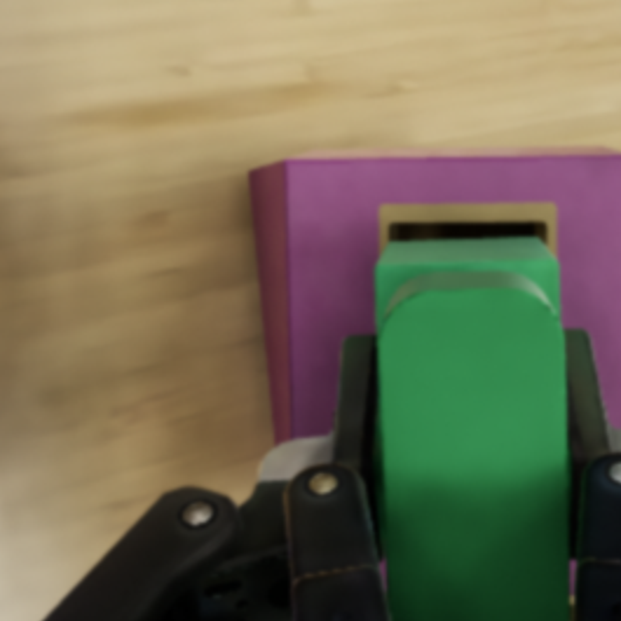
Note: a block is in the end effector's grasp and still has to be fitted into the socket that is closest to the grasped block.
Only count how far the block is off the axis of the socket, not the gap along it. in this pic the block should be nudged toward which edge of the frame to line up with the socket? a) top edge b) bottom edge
a
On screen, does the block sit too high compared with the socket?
No
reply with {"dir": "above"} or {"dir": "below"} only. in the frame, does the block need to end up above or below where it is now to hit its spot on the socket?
{"dir": "above"}
